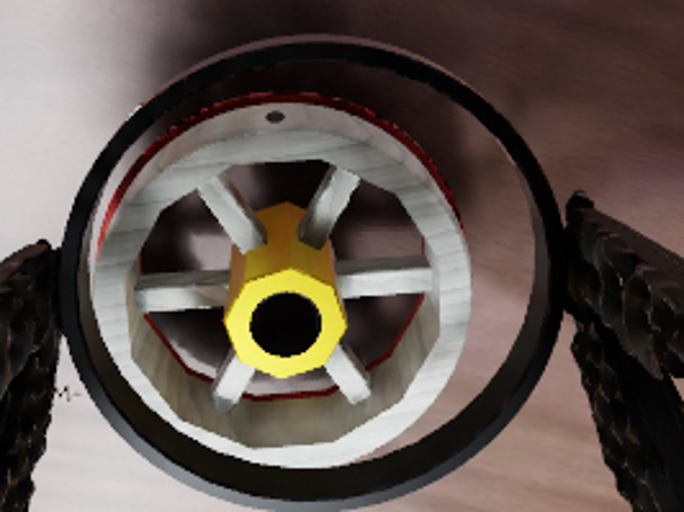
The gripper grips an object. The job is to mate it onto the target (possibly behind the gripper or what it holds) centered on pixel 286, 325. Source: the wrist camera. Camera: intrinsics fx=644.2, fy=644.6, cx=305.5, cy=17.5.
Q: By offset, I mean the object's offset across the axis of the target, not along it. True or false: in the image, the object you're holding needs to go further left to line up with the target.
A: True
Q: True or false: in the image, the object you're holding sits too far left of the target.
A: False
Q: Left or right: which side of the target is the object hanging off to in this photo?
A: right
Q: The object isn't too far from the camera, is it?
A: No, it isn't.
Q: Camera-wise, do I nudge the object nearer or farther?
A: farther
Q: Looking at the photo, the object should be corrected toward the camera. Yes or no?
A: No
